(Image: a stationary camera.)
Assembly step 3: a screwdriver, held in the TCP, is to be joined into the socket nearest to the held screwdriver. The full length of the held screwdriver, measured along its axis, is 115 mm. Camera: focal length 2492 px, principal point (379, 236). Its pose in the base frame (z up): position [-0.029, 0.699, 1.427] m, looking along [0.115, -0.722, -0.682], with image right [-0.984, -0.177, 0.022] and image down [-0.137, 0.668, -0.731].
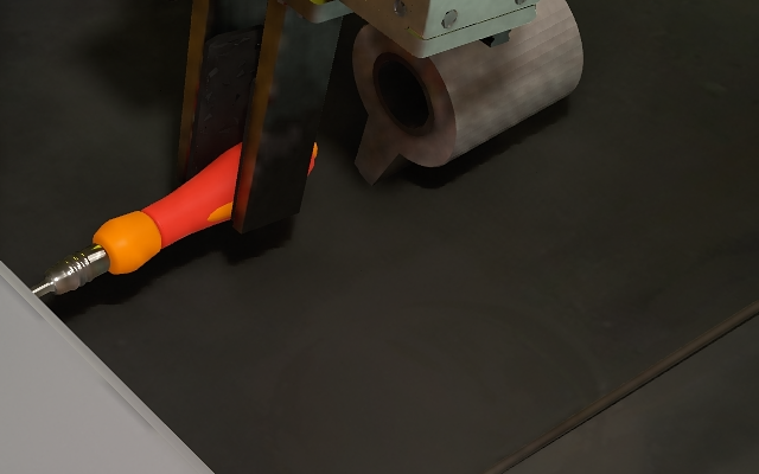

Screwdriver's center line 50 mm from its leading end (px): (184, 211)
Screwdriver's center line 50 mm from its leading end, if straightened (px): (184, 211)

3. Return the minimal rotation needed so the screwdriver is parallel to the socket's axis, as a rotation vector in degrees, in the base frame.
[0, 0, 0]

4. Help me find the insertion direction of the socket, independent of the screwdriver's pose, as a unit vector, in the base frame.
[-0.63, -0.78, 0.00]
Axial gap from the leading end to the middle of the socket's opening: 34.8 mm
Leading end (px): (312, 142)
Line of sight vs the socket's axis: 59°

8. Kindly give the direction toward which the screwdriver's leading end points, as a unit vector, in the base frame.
[-0.63, -0.77, 0.01]

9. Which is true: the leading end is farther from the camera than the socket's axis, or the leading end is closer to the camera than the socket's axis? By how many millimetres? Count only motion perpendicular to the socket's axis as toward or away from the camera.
Farther, 4.2 mm
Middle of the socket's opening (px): (403, 95)
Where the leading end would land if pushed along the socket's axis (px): (396, 97)
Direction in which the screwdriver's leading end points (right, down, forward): [0.76, -0.44, 0.48]

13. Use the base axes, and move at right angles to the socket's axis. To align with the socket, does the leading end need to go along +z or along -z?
+z
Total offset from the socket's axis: 4.2 mm
